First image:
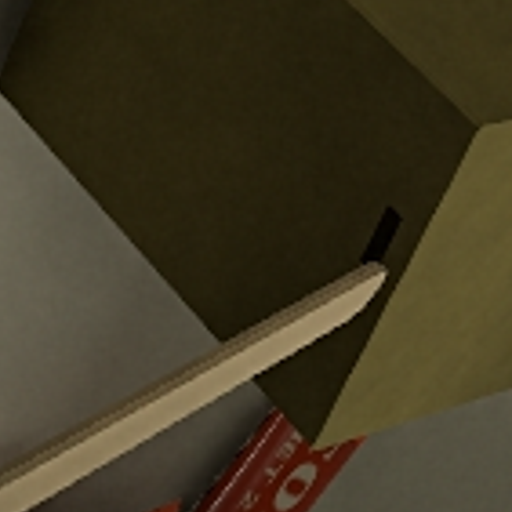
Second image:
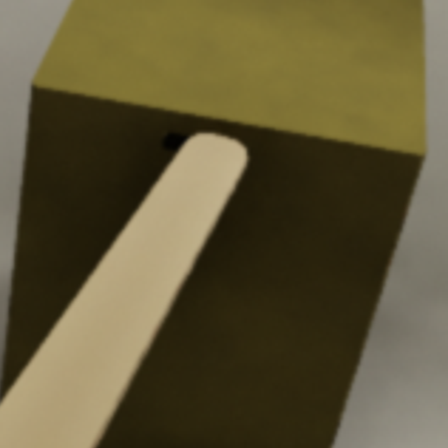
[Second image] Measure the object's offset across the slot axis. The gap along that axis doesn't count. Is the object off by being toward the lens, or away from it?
Toward the lens, 3 mm.
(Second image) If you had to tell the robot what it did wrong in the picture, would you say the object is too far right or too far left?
I'd say it's too far right.
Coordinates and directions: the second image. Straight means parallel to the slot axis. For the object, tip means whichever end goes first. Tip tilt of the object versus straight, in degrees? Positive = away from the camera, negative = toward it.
+16°
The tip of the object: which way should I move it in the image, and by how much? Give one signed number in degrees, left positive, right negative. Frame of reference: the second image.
8°
